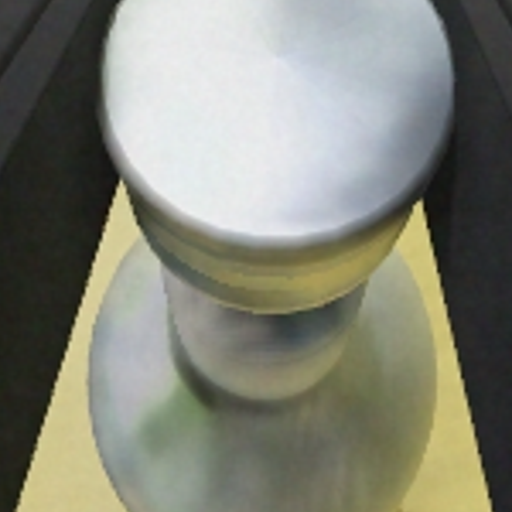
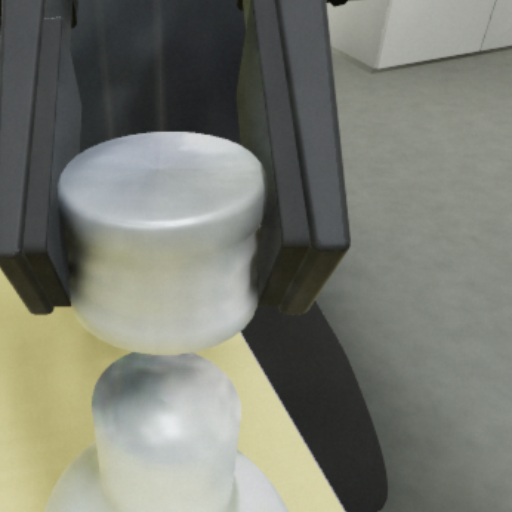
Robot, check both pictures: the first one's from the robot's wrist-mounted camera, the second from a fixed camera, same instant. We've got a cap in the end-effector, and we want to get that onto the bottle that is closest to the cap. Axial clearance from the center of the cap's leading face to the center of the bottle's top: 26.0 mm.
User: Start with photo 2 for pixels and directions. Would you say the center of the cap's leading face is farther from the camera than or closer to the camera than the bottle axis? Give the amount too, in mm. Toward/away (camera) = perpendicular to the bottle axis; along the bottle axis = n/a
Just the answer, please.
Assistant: 0.1 mm farther
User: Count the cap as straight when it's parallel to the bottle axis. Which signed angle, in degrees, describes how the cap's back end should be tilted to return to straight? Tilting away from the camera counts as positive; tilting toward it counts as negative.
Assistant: -4°
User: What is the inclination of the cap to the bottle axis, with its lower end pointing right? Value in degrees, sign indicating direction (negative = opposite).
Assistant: +1
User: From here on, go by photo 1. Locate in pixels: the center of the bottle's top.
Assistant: (265, 245)
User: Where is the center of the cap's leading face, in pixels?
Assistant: (271, 159)
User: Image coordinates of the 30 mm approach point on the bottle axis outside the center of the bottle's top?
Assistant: (268, 141)
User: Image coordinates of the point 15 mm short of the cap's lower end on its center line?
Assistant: (275, 96)
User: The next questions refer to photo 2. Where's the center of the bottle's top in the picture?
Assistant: (164, 401)
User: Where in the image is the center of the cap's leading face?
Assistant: (161, 296)
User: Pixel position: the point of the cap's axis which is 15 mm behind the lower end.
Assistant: (159, 214)
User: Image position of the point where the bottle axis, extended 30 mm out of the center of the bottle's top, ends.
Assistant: (163, 277)
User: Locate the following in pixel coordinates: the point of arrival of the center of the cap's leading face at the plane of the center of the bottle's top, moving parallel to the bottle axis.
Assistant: (162, 400)
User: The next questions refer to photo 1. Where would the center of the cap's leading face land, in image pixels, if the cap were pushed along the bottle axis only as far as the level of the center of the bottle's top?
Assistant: (268, 246)
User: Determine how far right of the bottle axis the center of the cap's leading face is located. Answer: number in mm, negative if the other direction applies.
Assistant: +0.4
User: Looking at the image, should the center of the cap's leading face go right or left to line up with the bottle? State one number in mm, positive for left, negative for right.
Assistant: +0.4
